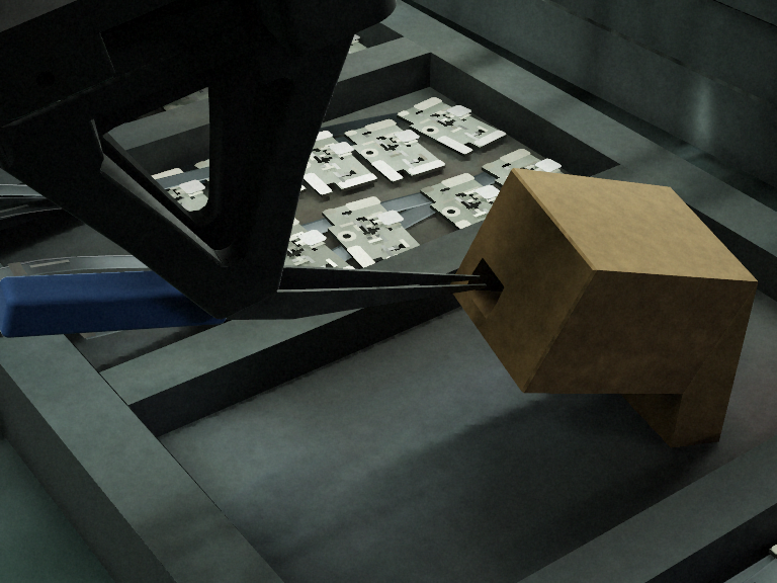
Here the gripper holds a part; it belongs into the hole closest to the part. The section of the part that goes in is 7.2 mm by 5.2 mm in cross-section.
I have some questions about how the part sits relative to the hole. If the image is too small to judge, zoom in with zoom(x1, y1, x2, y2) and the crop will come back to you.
zoom(340, 210, 540, 410)
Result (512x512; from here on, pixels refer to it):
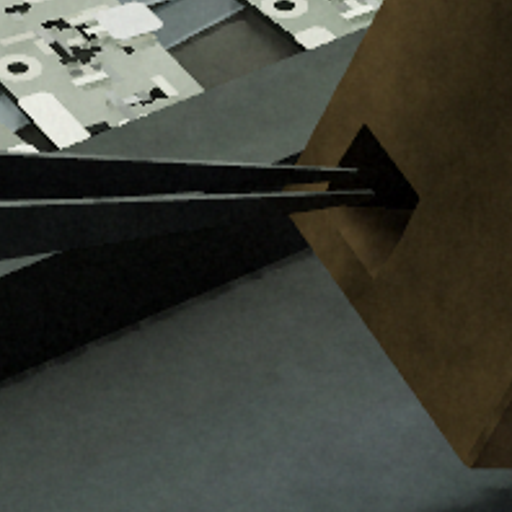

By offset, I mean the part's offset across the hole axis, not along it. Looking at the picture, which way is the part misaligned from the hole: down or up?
Up

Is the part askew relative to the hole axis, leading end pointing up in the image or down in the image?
up

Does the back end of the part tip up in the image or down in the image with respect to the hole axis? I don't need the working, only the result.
down

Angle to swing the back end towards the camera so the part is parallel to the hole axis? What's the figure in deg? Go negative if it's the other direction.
4

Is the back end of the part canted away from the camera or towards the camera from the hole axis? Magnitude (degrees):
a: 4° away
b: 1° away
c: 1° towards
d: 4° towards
a

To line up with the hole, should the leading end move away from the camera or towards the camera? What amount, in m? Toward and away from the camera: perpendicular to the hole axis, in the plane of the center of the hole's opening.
away, 0.0006 m
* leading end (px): (364, 184)
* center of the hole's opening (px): (369, 200)
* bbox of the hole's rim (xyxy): [318, 119, 422, 282]
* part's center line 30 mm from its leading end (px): (78, 199)
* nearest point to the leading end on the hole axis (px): (359, 200)
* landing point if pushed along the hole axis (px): (374, 185)
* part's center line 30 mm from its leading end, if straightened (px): (91, 168)
